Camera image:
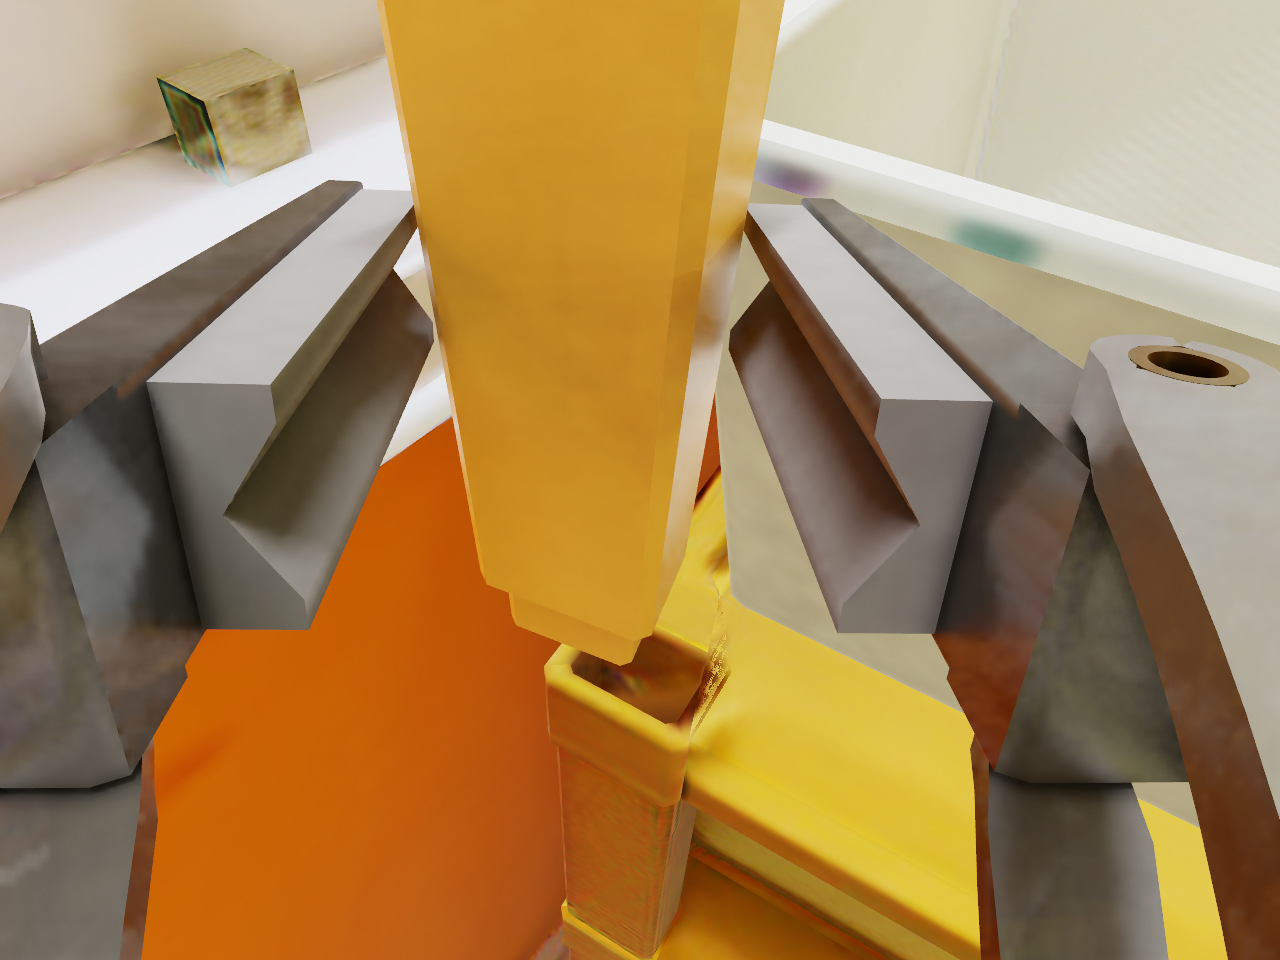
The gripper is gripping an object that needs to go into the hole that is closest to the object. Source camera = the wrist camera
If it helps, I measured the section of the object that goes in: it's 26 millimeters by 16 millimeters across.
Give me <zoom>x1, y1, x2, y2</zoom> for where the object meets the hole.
<zoom>250, 190, 890, 830</zoom>
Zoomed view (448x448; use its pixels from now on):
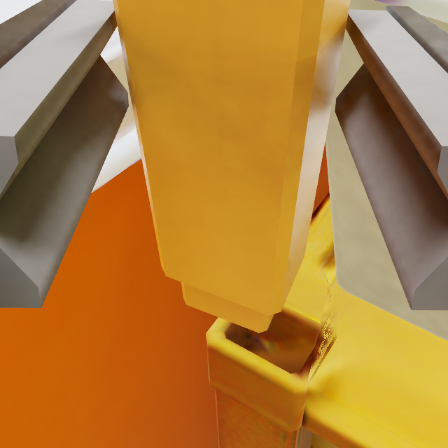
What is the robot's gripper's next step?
Tilt the object's top 8.0 degrees away from the camera, pivoting on its lower end. Roll it 9.3 degrees clockwise, as seen from its top. Shift the object 12.0 mm right and 0.6 mm away from the camera. Then guide it straight in.
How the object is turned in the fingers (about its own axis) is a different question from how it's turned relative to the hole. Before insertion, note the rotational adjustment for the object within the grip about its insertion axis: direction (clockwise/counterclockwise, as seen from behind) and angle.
Counterclockwise, 22.8°
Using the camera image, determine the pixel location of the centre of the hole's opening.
[271, 335]
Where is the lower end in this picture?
[233, 295]
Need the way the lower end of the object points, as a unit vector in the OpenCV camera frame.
[-0.05, 0.58, 0.81]
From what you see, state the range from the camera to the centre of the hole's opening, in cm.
20.5 cm
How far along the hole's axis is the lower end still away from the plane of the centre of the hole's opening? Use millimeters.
21.9 mm
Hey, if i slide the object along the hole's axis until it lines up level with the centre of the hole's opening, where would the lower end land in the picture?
[233, 335]
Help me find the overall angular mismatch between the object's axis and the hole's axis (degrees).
8.0 degrees
